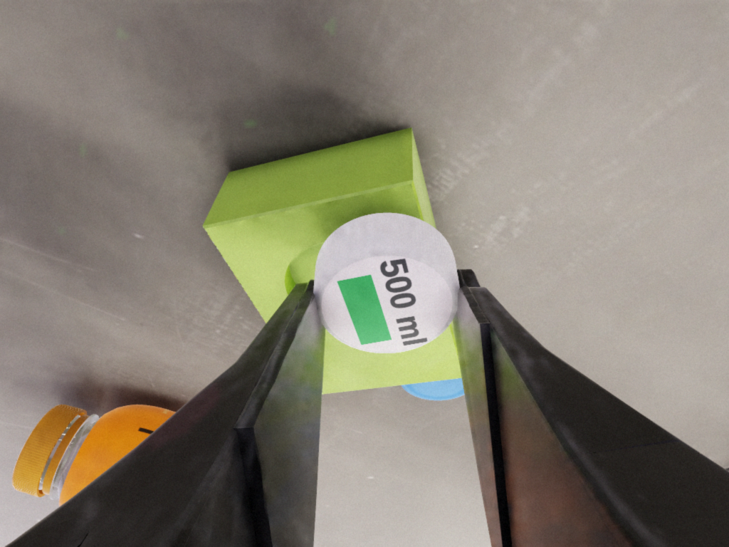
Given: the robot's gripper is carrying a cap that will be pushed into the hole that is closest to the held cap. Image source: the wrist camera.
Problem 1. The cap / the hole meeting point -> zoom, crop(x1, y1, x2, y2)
crop(230, 20, 580, 370)
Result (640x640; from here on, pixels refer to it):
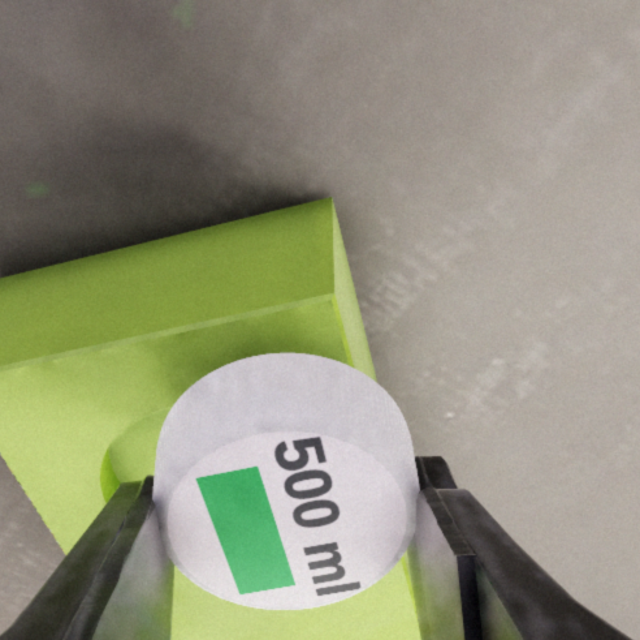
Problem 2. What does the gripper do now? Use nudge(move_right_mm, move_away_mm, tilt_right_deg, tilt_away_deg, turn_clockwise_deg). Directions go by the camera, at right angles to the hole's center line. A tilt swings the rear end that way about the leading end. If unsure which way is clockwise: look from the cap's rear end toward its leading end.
nudge(-9.6, 20.8, -3, 5, 0)
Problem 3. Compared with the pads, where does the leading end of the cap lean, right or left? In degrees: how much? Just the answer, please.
0.0°
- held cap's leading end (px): [283, 461]
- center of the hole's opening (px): [213, 490]
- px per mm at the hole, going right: 6.4
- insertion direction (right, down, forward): [0.06, -0.69, 0.72]
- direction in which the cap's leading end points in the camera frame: [0.01, -0.63, 0.78]
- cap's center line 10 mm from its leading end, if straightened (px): [281, 518]
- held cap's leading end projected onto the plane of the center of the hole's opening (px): [286, 392]
